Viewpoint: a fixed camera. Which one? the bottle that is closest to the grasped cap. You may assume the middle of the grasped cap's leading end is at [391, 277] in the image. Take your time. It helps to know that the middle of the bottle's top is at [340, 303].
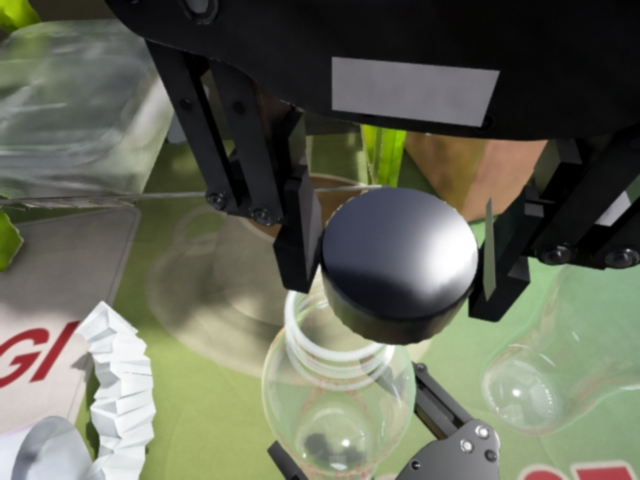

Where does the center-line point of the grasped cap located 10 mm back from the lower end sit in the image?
[394, 260]

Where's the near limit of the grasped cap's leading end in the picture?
[385, 345]

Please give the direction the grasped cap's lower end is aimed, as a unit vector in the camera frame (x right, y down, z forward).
[0.07, 0.54, 0.84]

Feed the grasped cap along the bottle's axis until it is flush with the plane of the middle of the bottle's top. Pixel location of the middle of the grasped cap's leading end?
[389, 287]

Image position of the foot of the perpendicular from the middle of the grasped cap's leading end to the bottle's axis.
[340, 294]

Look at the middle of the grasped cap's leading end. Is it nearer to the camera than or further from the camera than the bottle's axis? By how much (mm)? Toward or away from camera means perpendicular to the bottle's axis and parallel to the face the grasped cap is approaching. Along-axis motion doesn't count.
8.2 mm further

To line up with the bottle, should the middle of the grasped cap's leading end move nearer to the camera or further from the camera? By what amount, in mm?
8.2 mm nearer

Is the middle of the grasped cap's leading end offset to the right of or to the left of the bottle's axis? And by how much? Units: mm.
13.7 mm right

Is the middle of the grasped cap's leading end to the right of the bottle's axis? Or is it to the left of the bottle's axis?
right

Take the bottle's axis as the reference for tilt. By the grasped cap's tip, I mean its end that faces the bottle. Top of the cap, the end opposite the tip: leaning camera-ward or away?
Camera-ward
